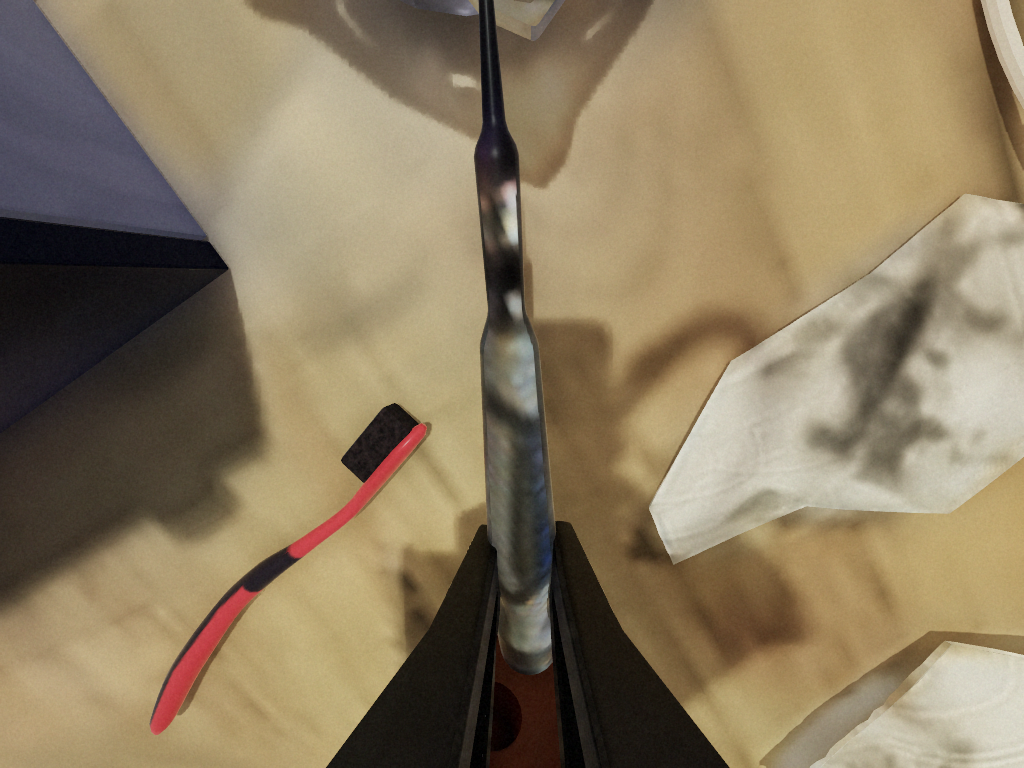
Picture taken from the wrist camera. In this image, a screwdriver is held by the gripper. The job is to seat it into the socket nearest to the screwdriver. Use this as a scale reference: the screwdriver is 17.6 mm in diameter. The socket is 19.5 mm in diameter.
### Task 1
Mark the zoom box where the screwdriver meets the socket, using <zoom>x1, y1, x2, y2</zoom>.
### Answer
<zoom>320, 390, 690, 760</zoom>
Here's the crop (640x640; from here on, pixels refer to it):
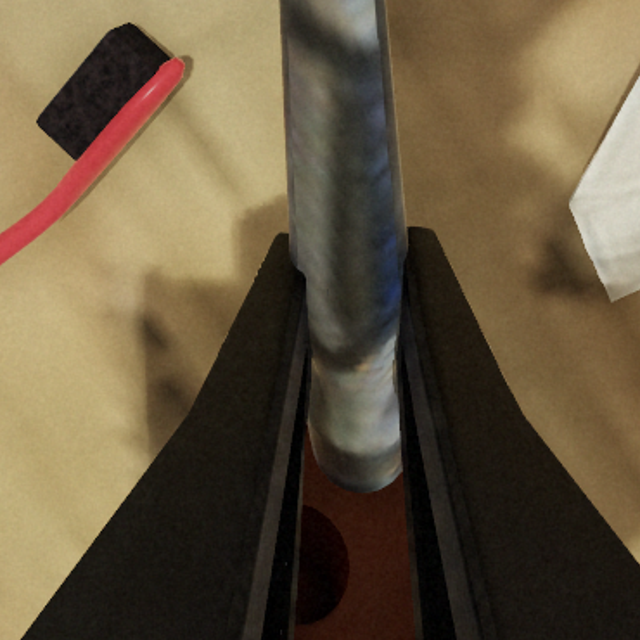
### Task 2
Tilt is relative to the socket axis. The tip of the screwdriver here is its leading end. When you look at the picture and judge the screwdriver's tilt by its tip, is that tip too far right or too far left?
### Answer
The tip is too far right.
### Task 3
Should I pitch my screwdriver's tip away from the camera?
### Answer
No.
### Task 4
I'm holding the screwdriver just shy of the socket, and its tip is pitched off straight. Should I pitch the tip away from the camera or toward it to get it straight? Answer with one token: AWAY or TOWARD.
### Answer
TOWARD
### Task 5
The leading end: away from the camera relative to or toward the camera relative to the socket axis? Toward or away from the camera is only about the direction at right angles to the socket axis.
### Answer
Away
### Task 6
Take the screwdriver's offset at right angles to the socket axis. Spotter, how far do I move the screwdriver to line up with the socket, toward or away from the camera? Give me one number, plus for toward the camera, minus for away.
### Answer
+4.1 mm
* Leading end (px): (361, 436)
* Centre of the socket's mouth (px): (294, 559)
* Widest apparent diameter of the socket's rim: 123 px
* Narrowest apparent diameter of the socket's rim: 108 px
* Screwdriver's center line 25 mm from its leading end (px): (355, 344)
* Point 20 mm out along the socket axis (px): (314, 473)
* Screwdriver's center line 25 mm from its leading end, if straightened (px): (390, 316)
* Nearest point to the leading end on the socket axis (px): (320, 445)
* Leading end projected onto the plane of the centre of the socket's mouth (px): (333, 548)
